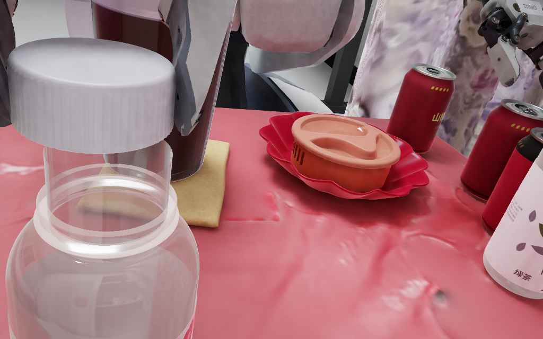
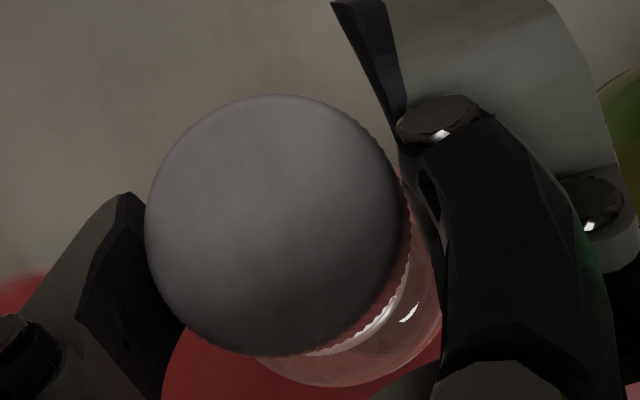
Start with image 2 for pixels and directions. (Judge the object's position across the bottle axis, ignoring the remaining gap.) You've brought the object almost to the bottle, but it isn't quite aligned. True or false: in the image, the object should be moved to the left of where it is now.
True
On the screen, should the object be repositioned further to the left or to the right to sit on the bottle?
It should be repositioned further to the left.
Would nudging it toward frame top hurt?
Yes
